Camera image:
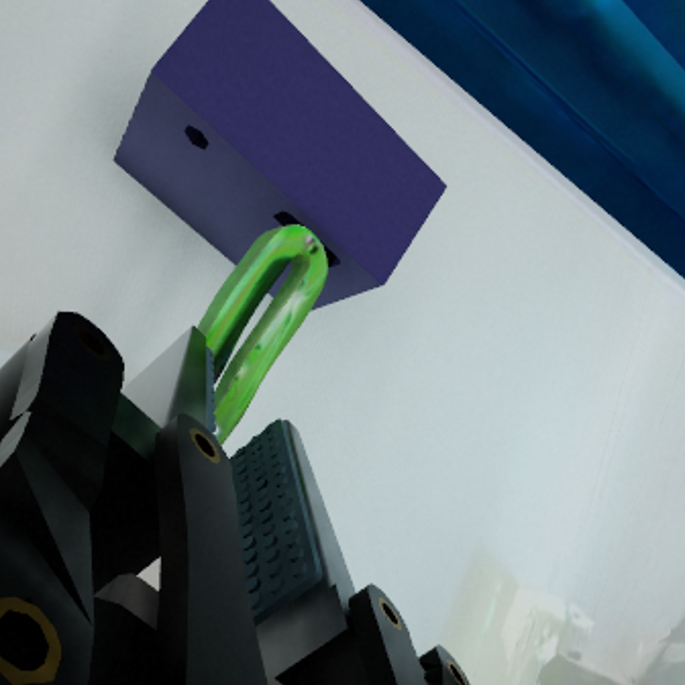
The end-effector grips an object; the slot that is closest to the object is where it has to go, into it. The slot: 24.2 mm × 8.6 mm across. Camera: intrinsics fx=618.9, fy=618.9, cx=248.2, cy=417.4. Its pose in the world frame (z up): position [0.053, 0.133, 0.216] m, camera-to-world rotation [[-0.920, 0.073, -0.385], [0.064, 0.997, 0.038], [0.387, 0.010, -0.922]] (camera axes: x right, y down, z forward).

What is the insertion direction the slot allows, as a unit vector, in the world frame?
[-0.64, -0.77, 0.00]

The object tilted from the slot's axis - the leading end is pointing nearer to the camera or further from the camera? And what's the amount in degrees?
3 degrees further

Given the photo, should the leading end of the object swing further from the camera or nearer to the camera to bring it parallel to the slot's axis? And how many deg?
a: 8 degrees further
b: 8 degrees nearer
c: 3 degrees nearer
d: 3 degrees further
c

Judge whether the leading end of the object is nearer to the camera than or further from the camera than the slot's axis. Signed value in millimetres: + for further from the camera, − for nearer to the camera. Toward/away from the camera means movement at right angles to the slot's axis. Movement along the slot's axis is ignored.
-12.7

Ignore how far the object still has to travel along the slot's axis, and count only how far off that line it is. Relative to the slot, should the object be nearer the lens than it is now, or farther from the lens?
Farther

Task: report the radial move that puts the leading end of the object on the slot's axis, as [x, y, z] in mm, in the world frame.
[-2.4, 2.0, -12.3]

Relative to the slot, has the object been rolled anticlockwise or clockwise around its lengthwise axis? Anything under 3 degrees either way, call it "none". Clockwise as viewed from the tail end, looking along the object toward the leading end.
Clockwise

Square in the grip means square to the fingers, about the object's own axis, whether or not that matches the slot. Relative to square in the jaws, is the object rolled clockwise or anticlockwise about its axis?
Clockwise
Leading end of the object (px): [309, 237]
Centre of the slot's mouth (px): [307, 239]
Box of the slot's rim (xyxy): [273, 211, 340, 267]
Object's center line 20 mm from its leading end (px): [273, 292]
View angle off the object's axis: 58 degrees
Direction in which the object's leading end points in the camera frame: [0.51, -0.82, 0.27]
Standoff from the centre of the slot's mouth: 6.3 mm
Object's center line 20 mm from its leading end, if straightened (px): [271, 292]
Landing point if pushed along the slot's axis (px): [320, 220]
